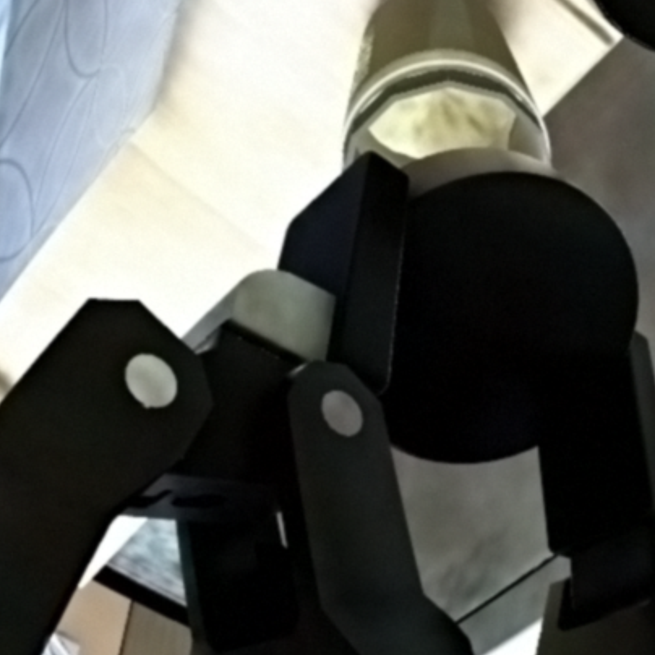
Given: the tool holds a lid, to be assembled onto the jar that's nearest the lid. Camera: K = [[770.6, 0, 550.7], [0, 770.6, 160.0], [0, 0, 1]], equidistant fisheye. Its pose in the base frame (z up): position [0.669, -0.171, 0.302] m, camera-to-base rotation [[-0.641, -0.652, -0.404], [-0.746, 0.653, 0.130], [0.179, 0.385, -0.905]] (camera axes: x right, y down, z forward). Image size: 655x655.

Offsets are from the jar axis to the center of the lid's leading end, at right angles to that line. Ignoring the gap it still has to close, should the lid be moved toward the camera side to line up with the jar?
Yes

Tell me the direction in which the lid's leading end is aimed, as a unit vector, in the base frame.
[0.07, 0.25, -0.97]

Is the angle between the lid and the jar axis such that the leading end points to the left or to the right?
left

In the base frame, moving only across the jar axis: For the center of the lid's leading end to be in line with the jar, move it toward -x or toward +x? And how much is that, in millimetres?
2.7 mm +x

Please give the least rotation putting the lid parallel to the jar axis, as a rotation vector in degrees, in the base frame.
[-15, 4, 0]

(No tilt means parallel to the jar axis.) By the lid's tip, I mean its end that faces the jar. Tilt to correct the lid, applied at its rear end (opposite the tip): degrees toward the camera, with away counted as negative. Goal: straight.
-5.3°

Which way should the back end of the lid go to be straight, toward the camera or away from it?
Away from the camera, by 5.3°.
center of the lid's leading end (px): (468, 295)
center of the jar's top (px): (448, 184)
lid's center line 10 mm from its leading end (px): (489, 322)
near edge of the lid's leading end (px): (443, 149)
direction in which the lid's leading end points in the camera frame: [-0.41, -0.26, 0.88]
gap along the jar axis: 37.9 mm
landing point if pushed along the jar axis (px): (453, 196)
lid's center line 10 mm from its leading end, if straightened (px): (474, 330)
